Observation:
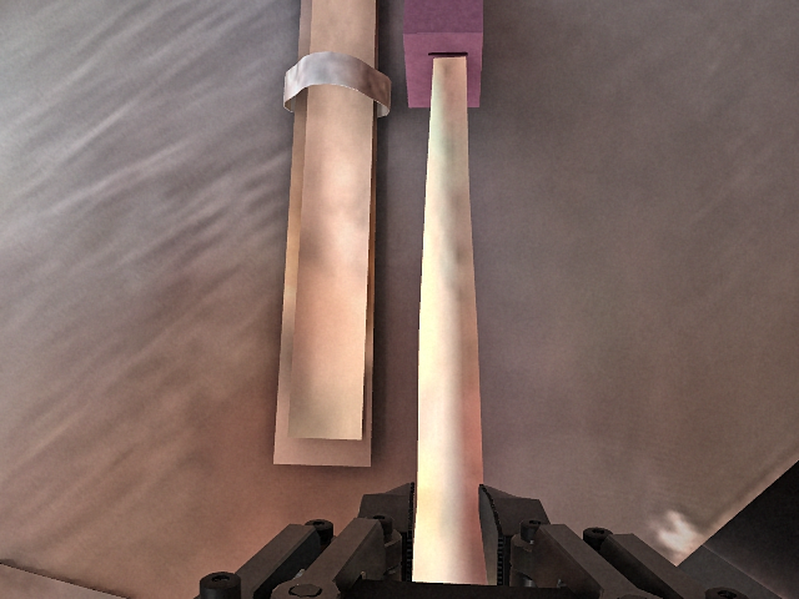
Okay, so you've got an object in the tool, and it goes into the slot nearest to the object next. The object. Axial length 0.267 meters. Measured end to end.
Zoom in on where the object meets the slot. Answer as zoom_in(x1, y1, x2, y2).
zoom_in(380, 0, 520, 140)
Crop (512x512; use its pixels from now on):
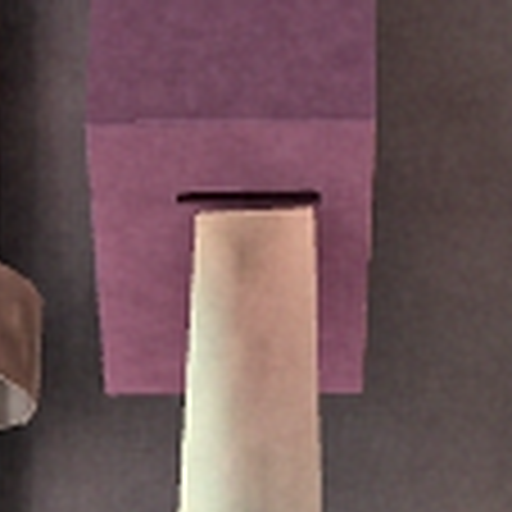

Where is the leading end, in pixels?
(255, 211)

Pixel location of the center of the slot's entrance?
(248, 196)

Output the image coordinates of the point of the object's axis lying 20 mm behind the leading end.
(254, 378)

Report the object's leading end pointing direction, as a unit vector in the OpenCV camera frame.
[0.03, -0.93, 0.35]

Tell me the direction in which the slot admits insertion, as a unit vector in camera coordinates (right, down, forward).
[0.04, -0.90, 0.44]

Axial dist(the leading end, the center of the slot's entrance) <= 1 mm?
Yes

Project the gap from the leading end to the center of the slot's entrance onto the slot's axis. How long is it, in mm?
0.5 mm

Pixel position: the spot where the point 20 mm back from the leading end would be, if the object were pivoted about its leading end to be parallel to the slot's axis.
(253, 366)

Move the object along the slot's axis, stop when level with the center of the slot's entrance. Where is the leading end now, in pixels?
(255, 207)

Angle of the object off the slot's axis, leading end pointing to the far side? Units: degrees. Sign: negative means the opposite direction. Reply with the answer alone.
-5.2

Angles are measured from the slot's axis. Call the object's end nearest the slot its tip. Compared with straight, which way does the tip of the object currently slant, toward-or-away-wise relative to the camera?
Toward the camera

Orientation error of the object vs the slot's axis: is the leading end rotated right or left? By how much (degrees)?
0.3° left

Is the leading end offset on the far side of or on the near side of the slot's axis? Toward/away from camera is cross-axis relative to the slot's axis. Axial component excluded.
Far side

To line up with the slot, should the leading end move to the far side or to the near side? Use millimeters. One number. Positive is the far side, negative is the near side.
-1.5
